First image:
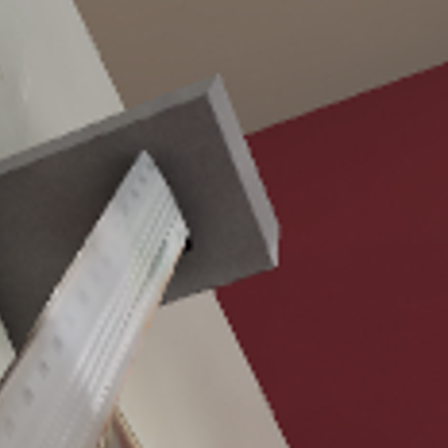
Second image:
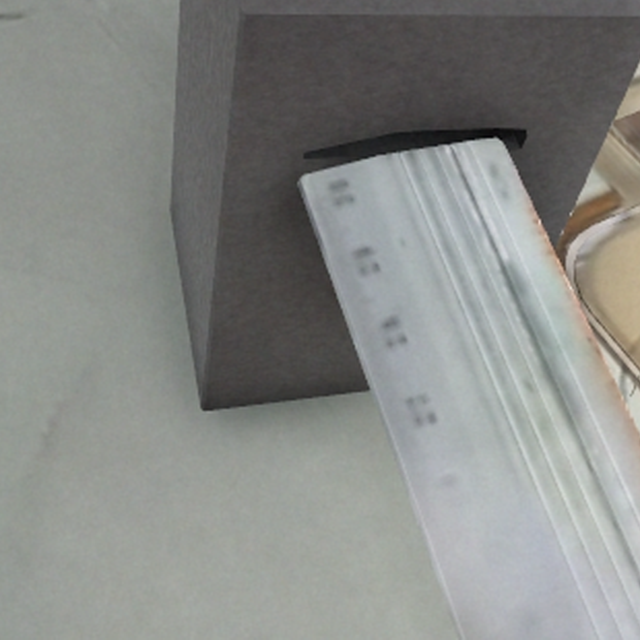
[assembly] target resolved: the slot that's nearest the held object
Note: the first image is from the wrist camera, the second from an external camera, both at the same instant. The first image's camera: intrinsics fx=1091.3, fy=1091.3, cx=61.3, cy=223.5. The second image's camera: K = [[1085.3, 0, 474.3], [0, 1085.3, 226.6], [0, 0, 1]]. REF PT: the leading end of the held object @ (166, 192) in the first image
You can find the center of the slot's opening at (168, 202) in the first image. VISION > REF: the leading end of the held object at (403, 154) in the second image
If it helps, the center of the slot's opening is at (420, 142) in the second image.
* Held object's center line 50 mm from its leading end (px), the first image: (127, 269)
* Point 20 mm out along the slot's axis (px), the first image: (159, 220)
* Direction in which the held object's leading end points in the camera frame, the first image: [0.28, -0.41, 0.87]
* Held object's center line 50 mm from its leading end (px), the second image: (551, 513)
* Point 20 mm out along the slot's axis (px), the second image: (460, 257)
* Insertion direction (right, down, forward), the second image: [-0.28, -0.76, 0.59]
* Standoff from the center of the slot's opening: 4 mm
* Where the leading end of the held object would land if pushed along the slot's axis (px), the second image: (396, 135)
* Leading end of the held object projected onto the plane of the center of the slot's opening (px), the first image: (168, 190)
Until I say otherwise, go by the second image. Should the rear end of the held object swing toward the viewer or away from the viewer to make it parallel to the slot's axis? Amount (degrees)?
Toward, 9.9 degrees
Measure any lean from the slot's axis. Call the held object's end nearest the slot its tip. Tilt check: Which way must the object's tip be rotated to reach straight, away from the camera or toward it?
The tip must be rotated 9.9° away from the camera.
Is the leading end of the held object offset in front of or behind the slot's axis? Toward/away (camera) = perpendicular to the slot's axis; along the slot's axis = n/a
In front
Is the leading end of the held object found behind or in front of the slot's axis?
In front
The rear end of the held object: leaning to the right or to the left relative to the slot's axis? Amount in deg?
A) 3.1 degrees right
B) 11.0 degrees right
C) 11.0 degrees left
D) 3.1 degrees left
A
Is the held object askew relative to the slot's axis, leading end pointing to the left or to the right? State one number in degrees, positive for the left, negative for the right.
3.1
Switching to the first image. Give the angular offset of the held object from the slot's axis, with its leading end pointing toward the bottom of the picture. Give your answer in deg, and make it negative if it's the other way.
-9.4
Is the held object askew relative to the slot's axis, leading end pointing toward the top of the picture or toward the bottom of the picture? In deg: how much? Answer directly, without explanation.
Up, 9.4 degrees
